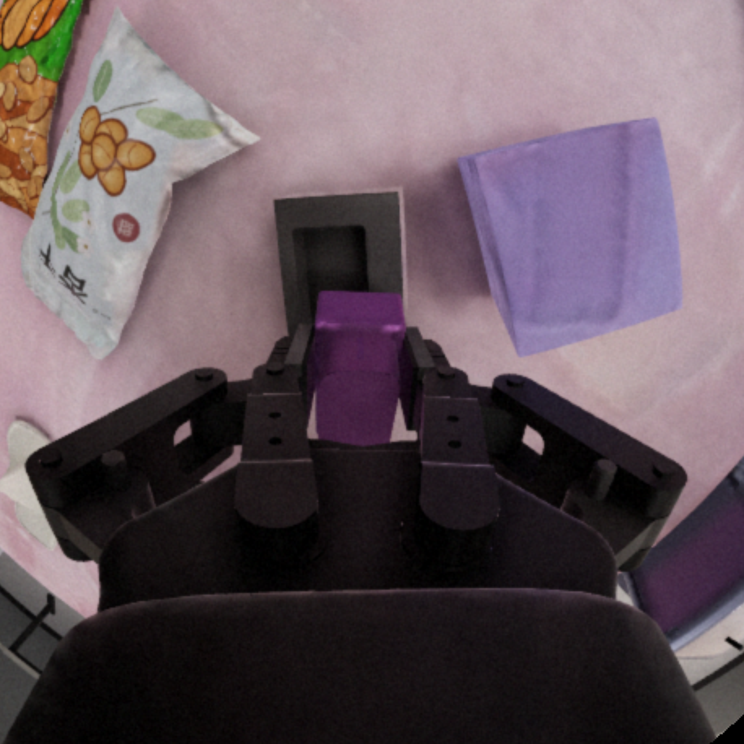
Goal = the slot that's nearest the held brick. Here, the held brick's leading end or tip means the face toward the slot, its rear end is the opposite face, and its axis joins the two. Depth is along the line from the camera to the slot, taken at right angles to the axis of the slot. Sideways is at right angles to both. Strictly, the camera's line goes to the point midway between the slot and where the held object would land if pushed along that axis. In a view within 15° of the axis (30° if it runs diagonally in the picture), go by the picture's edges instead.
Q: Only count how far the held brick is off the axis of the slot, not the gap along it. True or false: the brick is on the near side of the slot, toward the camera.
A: False
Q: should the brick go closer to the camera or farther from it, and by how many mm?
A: closer to the camera, 10.3 mm
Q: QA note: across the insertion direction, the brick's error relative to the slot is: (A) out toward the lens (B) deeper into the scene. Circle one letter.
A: B
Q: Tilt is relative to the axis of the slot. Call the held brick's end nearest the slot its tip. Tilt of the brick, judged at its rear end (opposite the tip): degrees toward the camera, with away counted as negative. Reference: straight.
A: -12.2°
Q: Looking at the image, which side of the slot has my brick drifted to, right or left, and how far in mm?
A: Right, 18.5 mm
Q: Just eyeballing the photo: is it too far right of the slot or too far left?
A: It's too far right.
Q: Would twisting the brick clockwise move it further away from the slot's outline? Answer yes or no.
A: Yes
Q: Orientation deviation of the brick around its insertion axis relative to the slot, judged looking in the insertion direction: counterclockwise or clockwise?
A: clockwise
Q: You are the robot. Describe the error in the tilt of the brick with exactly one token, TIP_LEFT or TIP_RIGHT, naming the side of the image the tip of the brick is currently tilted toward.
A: TIP_LEFT
